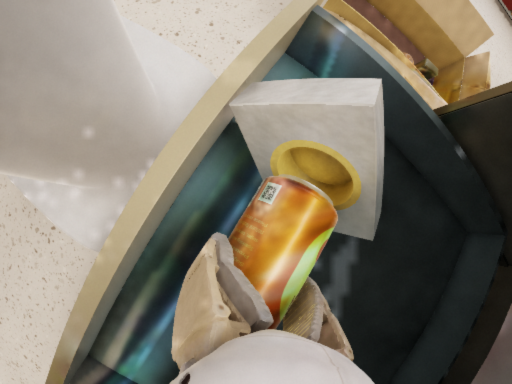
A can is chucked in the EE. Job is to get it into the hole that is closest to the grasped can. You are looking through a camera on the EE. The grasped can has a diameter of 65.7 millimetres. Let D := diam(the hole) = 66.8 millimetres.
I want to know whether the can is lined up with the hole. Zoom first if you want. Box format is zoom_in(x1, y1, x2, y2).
zoom_in(160, 70, 400, 310)
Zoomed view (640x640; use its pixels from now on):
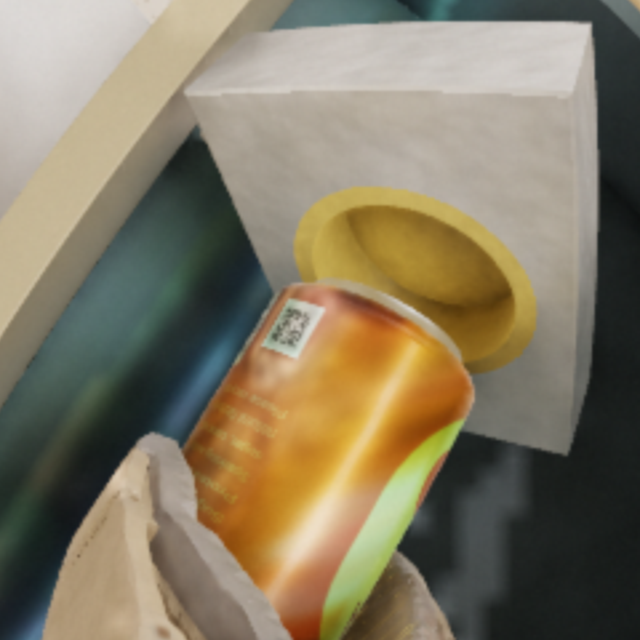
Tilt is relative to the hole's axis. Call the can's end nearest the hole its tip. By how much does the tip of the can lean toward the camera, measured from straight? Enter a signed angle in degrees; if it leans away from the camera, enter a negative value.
18°
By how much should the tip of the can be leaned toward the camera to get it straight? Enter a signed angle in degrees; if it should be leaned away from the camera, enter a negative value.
-18°
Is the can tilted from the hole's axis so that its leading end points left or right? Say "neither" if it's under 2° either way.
neither
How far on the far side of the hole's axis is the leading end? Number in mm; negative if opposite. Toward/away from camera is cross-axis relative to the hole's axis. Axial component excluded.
0.2
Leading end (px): (387, 323)
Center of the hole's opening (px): (410, 291)
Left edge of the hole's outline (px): (313, 242)
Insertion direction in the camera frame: [0.48, -0.73, 0.49]
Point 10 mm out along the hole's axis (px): (398, 315)
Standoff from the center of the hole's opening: 14.5 mm
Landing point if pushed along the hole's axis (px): (405, 289)
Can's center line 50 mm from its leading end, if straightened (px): (312, 465)
